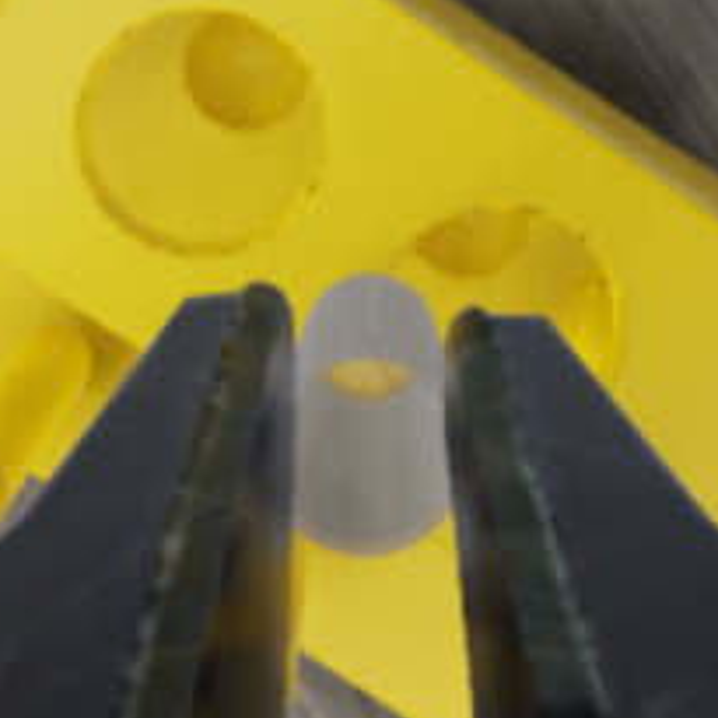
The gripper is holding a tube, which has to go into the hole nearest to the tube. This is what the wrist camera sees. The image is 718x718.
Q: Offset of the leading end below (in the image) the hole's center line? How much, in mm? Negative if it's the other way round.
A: -0.3
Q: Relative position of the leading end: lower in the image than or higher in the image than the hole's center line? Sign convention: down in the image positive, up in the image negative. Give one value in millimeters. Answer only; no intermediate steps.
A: -0.3
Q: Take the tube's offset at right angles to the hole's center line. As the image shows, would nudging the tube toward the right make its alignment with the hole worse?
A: No
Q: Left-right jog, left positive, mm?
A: -11.6 mm
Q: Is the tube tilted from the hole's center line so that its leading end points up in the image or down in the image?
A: down
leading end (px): [370, 335]
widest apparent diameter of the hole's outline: 245 px
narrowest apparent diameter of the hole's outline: 241 px
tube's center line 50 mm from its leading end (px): [367, 401]
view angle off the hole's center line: 10.5°
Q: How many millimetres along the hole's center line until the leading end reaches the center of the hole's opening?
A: Can't tell exactly when looking along the axis: roughly 0 to 22 mm. A look from the side would settle it.
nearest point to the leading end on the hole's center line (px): [502, 337]
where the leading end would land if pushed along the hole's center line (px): [370, 327]
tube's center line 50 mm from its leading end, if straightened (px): [368, 468]
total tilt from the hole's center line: 5.2°
